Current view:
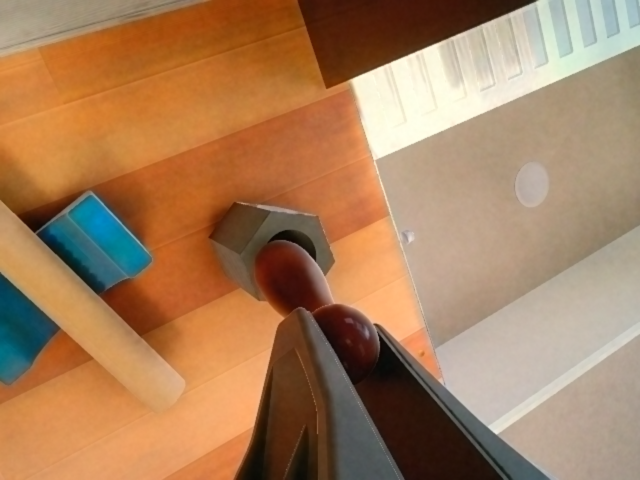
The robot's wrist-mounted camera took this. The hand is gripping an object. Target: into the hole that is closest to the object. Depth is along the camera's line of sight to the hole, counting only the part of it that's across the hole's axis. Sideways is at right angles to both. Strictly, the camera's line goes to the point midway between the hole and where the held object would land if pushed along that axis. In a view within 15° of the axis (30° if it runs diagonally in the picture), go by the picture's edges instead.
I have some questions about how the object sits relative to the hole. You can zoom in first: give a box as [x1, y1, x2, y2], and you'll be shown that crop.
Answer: [200, 150, 440, 390]
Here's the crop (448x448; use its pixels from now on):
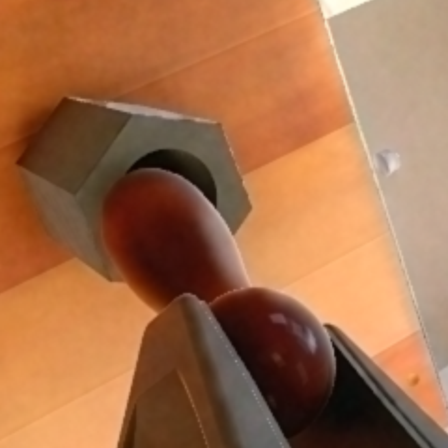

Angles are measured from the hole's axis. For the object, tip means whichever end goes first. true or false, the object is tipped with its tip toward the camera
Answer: false

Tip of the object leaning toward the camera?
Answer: No

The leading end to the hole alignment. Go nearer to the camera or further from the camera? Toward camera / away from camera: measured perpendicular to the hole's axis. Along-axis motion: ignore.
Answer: Further

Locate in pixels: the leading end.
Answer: (146, 213)

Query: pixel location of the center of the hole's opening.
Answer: (167, 202)

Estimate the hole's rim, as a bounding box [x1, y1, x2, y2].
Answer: [116, 148, 216, 255]

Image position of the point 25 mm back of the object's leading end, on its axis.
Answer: (180, 259)

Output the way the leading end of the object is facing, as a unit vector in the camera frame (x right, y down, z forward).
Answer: [-0.28, -0.24, 0.93]

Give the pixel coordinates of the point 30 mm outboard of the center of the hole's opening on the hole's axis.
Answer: (237, 232)

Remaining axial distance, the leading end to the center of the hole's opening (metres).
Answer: 0.0038 m

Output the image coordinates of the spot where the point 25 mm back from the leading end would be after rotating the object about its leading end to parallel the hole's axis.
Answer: (202, 240)

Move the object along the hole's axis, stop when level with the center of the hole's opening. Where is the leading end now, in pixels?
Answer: (139, 209)

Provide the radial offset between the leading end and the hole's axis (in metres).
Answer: 0.0055

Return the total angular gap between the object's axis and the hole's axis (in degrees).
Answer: 10.1
